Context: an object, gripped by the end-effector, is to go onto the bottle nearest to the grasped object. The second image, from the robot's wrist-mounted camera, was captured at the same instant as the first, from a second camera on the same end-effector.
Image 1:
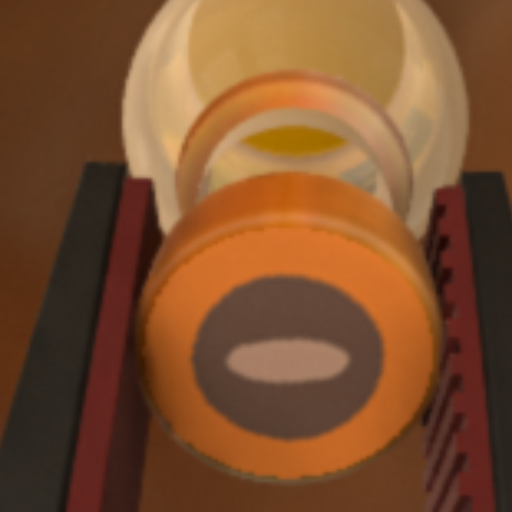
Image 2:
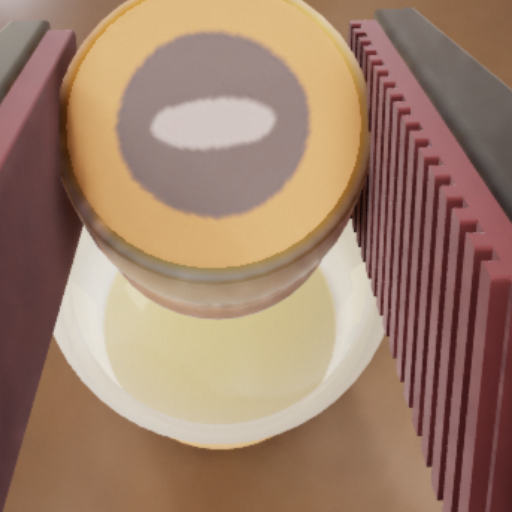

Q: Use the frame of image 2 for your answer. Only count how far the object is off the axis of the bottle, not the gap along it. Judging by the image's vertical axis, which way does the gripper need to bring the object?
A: Up
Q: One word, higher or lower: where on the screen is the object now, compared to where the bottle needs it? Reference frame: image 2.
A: lower
